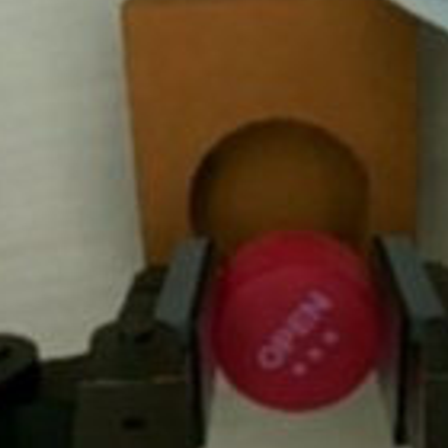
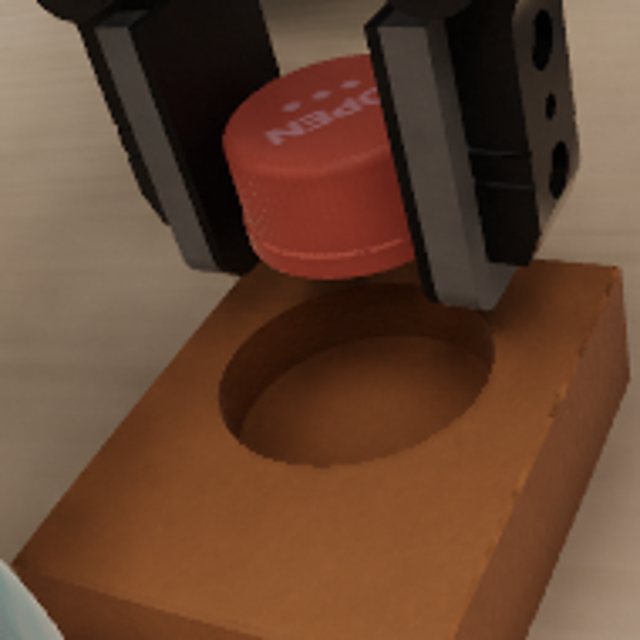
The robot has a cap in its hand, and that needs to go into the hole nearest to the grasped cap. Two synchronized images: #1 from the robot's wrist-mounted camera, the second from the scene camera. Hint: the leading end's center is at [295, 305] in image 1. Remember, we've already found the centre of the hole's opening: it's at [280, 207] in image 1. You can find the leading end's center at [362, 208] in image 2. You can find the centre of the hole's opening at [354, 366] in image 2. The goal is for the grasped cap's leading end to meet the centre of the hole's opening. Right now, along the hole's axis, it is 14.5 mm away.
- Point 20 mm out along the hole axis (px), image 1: [281, 251]
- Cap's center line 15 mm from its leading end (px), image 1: [296, 344]
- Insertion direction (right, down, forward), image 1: [-0.02, -0.28, 0.96]
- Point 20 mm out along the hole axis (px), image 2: [317, 230]
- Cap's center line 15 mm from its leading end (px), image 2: [335, 103]
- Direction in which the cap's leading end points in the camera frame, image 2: [0.15, 0.74, 0.65]
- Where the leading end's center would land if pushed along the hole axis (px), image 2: [384, 300]
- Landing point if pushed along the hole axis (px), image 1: [292, 270]
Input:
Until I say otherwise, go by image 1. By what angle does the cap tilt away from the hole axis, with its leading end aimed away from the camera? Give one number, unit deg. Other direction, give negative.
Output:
3
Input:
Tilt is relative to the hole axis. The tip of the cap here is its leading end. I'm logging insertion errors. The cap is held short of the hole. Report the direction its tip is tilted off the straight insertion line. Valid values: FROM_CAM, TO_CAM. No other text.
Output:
FROM_CAM
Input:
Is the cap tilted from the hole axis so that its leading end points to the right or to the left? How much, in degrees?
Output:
Right, 1 degree
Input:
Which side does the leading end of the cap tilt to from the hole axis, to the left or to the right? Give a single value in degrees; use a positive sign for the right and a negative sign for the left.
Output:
1
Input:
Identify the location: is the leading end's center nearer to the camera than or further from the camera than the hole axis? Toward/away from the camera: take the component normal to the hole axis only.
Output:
Further
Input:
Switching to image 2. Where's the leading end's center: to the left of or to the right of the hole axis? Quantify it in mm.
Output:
Right, 5.8 mm
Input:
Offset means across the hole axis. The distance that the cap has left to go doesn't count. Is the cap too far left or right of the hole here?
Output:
right
